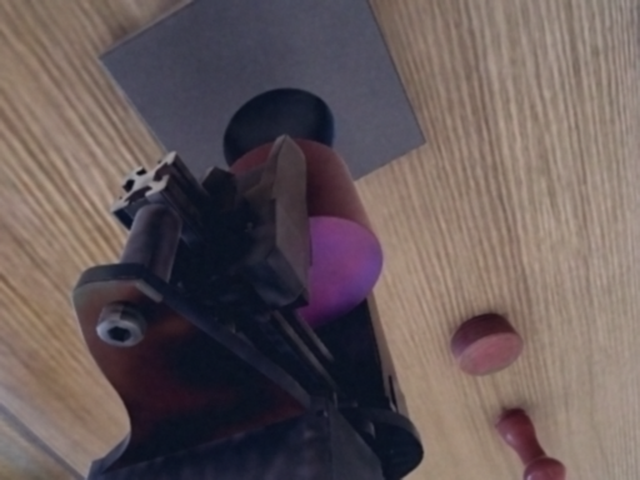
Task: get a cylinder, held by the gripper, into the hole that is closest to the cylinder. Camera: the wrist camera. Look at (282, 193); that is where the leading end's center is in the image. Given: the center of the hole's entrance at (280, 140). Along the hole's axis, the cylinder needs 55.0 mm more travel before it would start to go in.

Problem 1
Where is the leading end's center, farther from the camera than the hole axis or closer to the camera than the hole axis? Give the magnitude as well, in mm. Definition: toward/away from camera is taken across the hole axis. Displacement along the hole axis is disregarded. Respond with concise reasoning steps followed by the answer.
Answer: Leading end at (282, 193), hole at (280, 140)
Gap along the axis ≈ 55.0 mm
Pushed straight in, it lands at (268, 134)
Its miss has a component of 9.1 px closer to the camera
Scale that way ≈ 2.43 px/mm
Offset = 9.1 / 2.43 = 3.7 mm
Answer: 3.7 mm closer
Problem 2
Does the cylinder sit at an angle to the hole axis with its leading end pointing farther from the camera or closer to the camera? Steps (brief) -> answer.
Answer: If it were straight, the cylinder would be seen about 26° from end-on
It's seen about 32° from end-on
Its tail end leans 32 - 26 = 6° farther from the camera, so its leading end points closer to the camera
Answer: Closer
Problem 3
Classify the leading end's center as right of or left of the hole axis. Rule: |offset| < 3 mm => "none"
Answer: Left
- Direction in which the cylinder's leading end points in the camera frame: [-0.18, -0.58, 0.79]
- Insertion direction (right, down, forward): [-0.16, -0.50, 0.85]
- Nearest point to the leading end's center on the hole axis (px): (297, 201)
